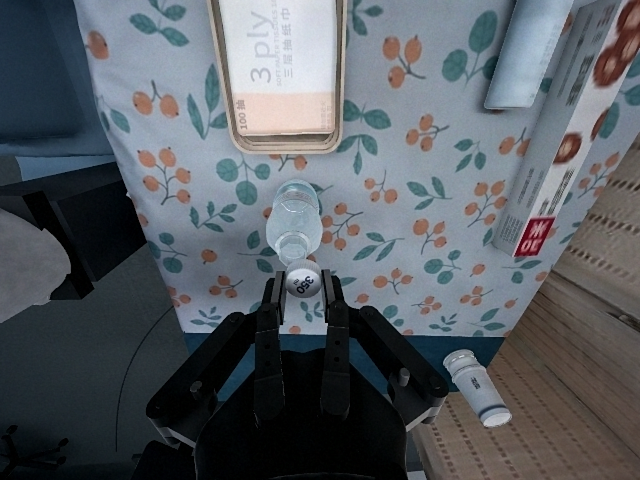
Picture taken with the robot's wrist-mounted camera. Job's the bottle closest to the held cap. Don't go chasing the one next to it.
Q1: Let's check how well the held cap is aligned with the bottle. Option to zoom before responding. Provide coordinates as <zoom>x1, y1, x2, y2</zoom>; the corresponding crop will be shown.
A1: <zoom>240, 210, 340, 310</zoom>
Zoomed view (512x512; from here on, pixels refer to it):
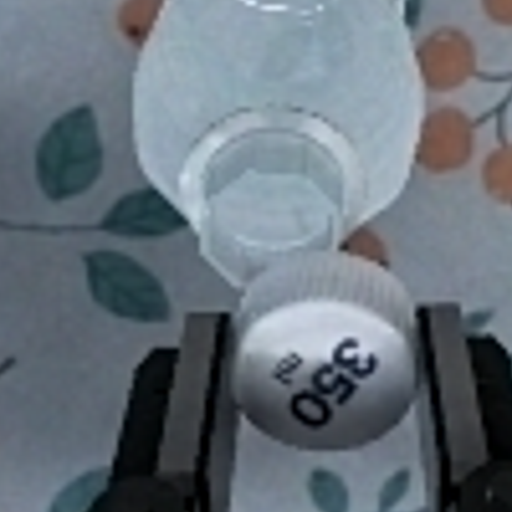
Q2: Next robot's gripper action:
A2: Swing the held cap's tail end 3° right, pivoting on its leading end. Move the held cap 10 mm left and 13 mm to the near side. Then guide it straight on.
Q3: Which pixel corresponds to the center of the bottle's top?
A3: [271, 234]
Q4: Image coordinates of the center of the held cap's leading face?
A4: [328, 326]
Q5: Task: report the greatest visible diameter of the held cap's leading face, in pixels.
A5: 180
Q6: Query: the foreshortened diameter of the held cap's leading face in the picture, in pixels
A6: 147
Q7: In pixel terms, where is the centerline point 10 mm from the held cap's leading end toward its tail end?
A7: [325, 364]
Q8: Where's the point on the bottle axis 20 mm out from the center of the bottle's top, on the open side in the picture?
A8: [266, 304]
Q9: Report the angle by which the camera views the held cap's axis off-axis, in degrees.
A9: 36
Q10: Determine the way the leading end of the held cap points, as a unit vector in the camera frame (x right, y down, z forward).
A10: [-0.01, -0.46, 0.89]
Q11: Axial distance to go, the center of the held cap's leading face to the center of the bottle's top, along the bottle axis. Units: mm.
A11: 7 mm
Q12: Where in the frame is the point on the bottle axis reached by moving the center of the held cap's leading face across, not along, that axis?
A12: [269, 258]
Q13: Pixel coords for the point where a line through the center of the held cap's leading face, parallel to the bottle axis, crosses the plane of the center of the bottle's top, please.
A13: [327, 300]
